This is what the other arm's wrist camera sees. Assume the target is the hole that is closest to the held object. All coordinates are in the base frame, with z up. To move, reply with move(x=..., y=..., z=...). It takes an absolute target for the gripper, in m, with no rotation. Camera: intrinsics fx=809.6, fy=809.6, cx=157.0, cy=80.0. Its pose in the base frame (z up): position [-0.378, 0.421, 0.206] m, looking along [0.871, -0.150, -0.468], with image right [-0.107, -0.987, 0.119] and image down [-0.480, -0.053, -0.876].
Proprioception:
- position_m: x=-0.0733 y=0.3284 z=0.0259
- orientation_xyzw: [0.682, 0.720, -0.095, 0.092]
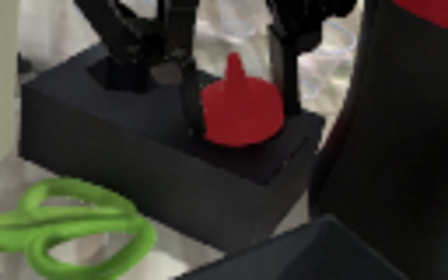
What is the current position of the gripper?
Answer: x=-0.0733 y=0.3284 z=0.0259
